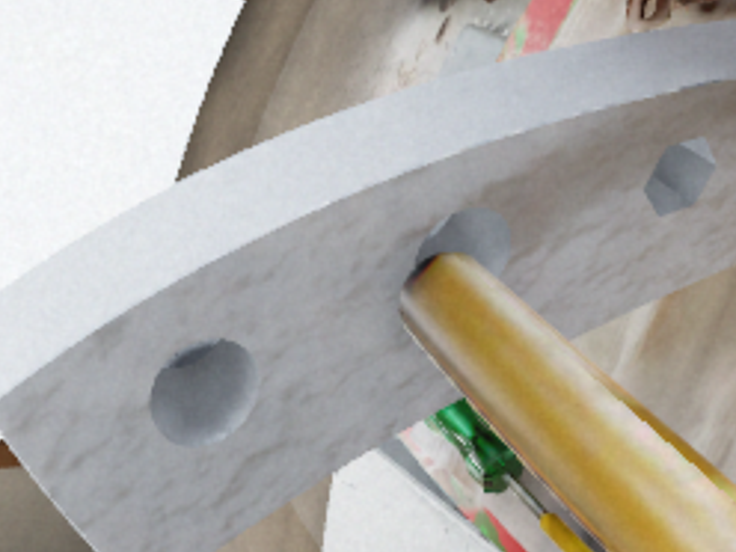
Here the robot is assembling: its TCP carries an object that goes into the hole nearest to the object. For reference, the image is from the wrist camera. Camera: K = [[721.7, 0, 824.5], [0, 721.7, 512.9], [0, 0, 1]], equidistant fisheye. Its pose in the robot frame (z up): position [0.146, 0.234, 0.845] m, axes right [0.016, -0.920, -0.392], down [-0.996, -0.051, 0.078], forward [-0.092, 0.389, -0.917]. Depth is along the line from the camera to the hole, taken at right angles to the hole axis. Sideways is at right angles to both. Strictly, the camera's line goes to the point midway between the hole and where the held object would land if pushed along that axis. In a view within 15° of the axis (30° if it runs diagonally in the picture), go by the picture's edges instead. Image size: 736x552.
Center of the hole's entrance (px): x=463, y=259
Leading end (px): x=435, y=288
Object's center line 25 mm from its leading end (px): x=491, y=348
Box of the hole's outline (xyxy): [413, 207, 511, 308]
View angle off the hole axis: 41°
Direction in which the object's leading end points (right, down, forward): [-0.73, -0.64, 0.23]
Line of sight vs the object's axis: 42°
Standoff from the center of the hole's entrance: 7 mm
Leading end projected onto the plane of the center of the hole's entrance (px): x=422, y=273

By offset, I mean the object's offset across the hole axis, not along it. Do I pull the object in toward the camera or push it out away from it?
Push it out away from the camera, 6 mm.

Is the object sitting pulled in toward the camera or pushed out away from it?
Pulled in toward the camera, 6 mm.

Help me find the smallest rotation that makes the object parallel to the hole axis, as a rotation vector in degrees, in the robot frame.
[-1, 1, 0]

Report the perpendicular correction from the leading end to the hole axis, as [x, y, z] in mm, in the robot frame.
[4.2, -3.2, -9.2]

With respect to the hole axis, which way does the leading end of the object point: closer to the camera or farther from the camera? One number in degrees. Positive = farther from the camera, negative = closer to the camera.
-1

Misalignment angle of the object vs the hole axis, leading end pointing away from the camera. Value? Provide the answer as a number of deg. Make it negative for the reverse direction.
-1

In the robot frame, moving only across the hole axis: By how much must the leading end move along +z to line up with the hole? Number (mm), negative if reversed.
-9
